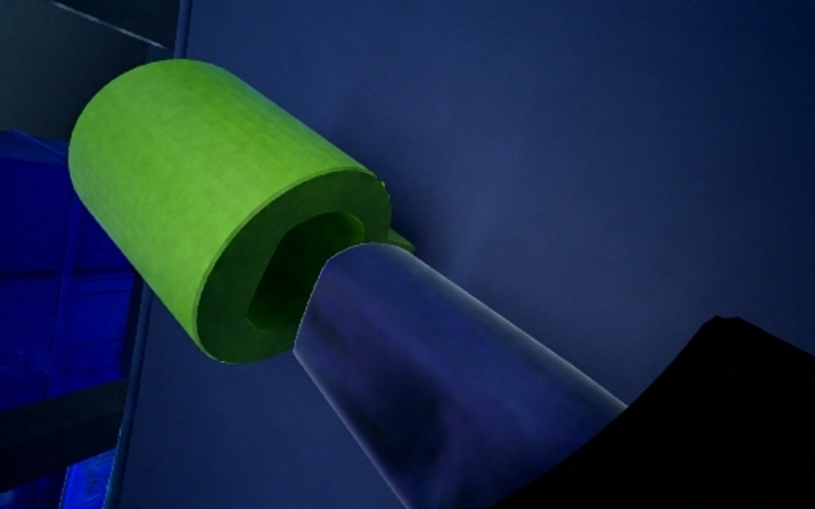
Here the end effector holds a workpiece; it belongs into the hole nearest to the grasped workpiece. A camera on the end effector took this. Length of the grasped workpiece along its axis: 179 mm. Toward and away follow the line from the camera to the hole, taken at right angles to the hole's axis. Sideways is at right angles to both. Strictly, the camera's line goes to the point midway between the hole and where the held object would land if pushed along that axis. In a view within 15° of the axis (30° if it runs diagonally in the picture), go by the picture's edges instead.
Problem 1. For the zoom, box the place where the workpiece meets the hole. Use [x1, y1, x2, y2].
[140, 29, 620, 509]
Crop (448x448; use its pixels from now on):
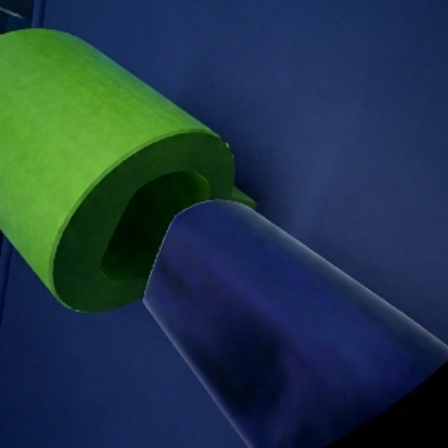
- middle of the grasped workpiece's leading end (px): x=203, y=259
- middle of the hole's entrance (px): x=159, y=228
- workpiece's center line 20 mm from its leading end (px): x=255, y=308
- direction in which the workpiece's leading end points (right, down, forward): [-0.61, -0.43, 0.66]
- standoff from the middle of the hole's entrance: 14.1 mm
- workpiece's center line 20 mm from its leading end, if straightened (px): x=265, y=314
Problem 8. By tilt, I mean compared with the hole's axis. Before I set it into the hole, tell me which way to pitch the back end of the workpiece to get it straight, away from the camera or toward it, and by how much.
Away from the camera by 19°
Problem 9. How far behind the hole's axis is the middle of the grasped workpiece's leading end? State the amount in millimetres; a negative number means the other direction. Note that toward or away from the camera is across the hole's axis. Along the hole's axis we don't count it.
1.7
